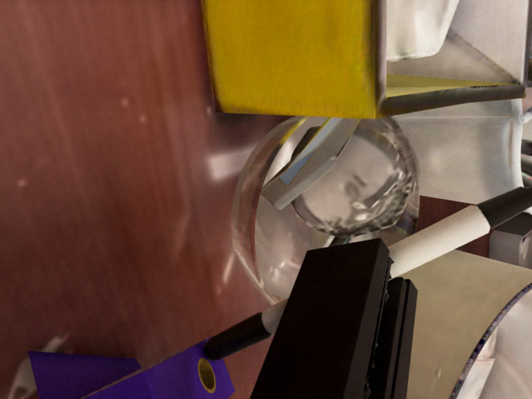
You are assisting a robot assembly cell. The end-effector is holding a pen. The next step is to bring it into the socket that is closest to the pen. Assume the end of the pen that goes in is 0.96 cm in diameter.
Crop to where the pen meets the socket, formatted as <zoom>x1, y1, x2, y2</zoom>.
<zoom>180, 259, 320, 399</zoom>
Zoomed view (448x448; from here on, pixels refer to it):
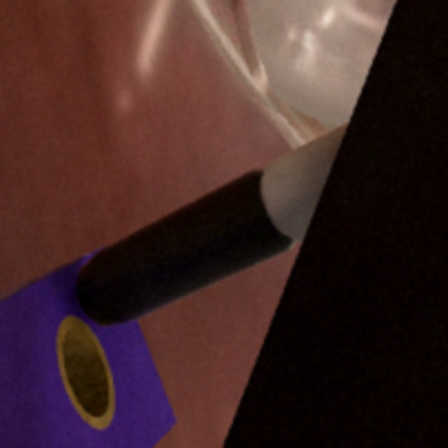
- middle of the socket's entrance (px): x=86, y=371
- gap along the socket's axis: 1.6 mm
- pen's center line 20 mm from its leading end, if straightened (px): x=235, y=232

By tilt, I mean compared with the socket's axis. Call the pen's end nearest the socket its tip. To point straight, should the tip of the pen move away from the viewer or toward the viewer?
toward

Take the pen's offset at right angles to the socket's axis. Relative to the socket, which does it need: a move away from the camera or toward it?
toward
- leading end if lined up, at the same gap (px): x=98, y=366
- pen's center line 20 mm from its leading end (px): x=223, y=232
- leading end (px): x=91, y=297
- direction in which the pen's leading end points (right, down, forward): [-0.82, 0.49, 0.30]
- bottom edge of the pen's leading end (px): x=103, y=329
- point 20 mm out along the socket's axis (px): x=236, y=305
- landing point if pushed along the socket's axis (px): x=79, y=302
